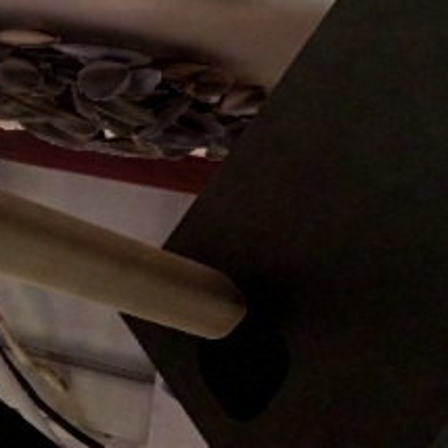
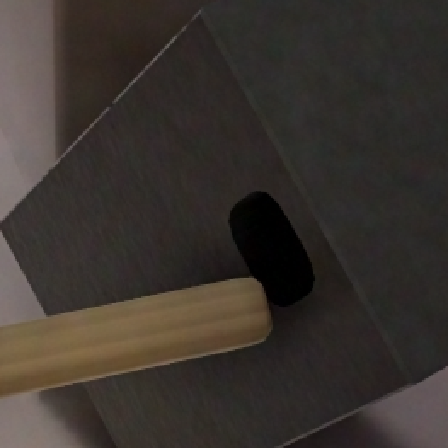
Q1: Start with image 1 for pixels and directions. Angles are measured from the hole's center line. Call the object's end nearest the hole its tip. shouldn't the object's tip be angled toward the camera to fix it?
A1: yes
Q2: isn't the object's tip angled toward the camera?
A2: no
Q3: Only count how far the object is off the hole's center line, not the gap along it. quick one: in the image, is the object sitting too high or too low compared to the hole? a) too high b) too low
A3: a
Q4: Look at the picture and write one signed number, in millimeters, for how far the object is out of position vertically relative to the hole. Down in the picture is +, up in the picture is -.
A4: -5 mm
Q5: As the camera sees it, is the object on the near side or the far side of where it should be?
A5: the far side
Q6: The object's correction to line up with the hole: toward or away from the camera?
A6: Toward
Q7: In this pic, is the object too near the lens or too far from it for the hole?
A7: Too far
